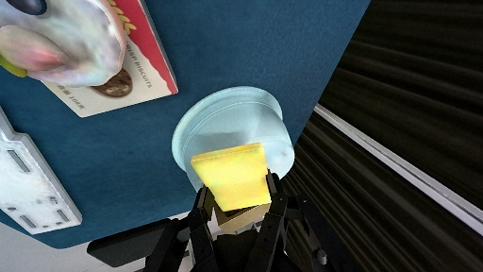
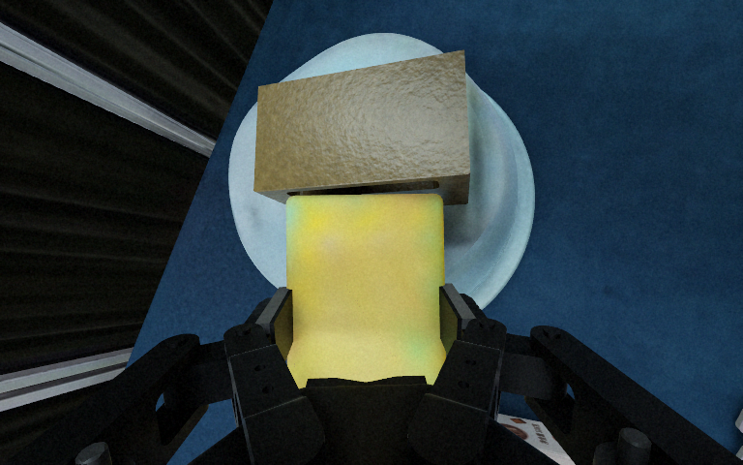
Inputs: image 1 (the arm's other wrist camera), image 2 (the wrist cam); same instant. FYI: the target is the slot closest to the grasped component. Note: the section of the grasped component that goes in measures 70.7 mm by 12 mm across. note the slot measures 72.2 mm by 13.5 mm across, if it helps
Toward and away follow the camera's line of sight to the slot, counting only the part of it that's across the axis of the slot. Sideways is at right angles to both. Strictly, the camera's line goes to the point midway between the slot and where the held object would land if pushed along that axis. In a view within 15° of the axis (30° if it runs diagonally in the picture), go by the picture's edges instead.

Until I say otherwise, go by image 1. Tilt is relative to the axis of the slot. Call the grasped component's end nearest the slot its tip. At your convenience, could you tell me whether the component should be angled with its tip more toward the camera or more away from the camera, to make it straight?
Away

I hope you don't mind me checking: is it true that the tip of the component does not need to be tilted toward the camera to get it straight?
Yes

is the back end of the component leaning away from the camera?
yes

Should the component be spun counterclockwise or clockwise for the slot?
Counterclockwise

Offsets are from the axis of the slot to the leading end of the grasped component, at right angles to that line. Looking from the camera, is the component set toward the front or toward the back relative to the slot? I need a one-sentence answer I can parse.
It is set toward the front.

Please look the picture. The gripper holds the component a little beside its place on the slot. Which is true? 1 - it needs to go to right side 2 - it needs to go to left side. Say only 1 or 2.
1

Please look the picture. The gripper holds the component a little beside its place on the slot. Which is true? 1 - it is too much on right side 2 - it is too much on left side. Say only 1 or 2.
2
